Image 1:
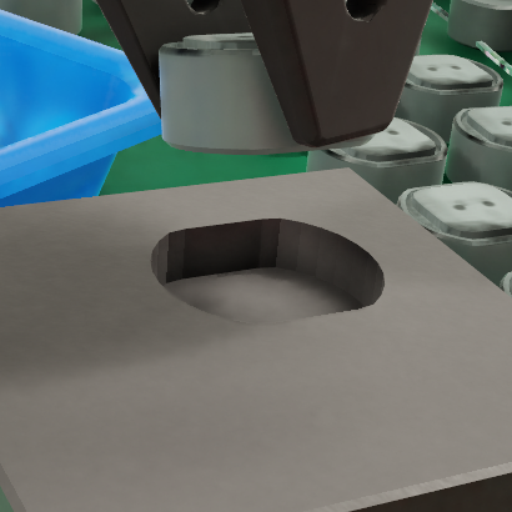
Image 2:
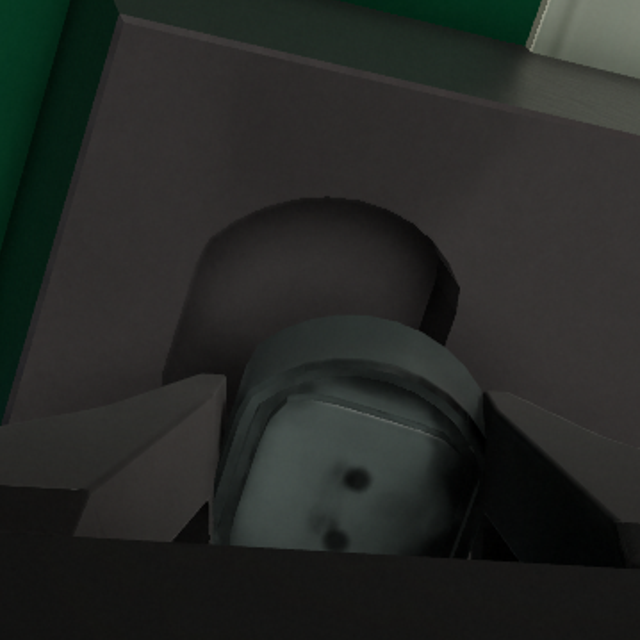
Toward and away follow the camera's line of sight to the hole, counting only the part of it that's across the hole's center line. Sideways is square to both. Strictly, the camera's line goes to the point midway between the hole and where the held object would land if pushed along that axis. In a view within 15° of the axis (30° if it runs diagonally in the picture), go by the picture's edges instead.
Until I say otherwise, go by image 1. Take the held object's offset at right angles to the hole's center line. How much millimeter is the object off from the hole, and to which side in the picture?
1.5 mm to the left
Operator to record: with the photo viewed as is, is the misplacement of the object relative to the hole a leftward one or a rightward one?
Leftward
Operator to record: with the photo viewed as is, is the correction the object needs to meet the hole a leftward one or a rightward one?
Rightward
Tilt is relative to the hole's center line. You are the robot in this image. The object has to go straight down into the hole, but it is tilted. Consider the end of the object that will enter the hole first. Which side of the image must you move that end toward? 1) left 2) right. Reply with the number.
1
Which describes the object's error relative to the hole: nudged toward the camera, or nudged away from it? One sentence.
It's nudged toward the camera.
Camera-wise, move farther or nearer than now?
Farther
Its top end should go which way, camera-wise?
Toward the camera.
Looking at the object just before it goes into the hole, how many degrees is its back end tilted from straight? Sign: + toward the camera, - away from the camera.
-15°
